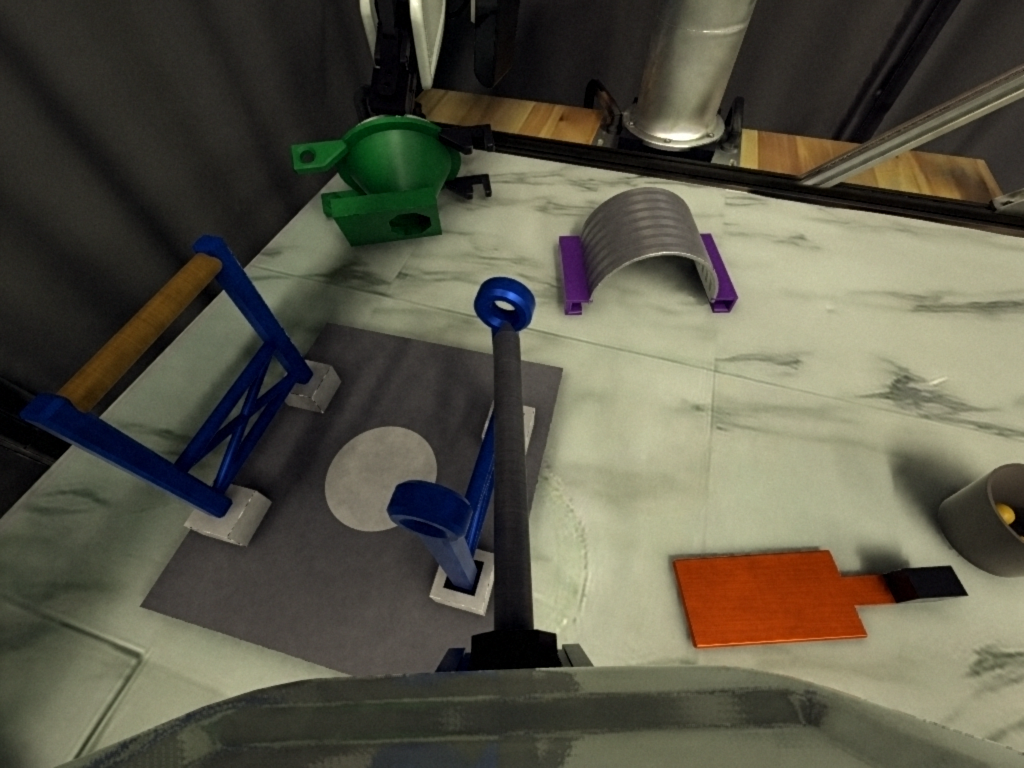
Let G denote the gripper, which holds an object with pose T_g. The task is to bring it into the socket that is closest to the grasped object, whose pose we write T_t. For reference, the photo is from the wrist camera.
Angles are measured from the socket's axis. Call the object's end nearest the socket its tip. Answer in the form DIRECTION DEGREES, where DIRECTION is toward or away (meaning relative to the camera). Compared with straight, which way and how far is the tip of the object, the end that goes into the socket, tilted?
away 6

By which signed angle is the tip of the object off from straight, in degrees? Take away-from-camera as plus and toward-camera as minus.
+6°

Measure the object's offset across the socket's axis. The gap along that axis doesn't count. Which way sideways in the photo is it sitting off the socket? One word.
right

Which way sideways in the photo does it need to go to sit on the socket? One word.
left

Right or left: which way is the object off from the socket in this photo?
It's off to the right.

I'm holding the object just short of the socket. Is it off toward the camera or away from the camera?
It's off away from the camera.

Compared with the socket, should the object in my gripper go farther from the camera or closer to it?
It should go closer to the camera.

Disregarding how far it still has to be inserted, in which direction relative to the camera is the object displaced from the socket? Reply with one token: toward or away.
away

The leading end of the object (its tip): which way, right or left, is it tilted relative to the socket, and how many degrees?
Left, 15°

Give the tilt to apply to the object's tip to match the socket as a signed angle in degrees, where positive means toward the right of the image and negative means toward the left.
+15°
